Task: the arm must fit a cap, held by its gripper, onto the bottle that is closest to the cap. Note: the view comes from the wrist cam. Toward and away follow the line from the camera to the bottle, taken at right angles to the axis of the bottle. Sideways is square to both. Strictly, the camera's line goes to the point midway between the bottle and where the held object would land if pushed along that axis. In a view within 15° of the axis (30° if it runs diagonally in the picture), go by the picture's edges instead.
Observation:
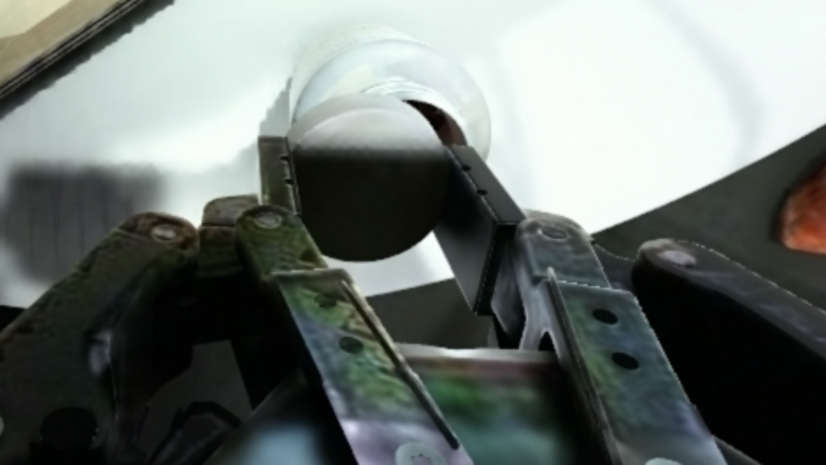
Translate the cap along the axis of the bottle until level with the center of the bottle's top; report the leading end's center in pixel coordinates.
(354, 162)

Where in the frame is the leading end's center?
(357, 169)

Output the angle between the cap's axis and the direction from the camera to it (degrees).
28 deg

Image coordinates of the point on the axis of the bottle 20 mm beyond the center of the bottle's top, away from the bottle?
(419, 184)

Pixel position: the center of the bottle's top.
(404, 160)

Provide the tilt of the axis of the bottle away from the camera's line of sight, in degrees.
18 deg

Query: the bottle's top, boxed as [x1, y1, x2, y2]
[334, 93, 475, 225]

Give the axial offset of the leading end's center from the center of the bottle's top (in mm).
7.1 mm

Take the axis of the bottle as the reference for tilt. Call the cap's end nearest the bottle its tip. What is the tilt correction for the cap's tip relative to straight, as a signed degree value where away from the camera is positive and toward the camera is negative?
+11°

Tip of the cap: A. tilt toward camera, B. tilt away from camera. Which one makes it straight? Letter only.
B
